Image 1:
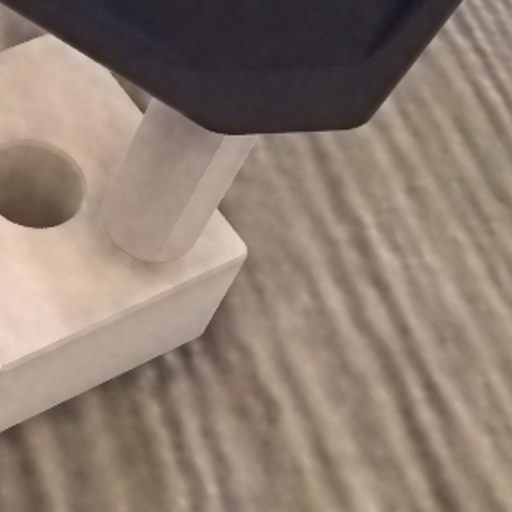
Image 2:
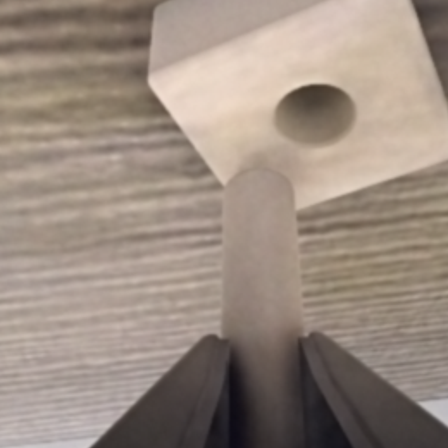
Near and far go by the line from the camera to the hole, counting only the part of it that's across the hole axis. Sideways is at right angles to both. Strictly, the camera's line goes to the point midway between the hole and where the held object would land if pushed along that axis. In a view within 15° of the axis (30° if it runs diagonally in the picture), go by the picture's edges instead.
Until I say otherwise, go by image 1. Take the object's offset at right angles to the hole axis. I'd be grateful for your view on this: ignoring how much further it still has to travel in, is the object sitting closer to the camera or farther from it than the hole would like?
closer
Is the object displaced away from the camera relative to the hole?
No
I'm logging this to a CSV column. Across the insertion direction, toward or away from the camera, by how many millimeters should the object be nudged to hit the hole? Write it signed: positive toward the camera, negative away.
-2
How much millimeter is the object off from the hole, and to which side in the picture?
11 mm to the right
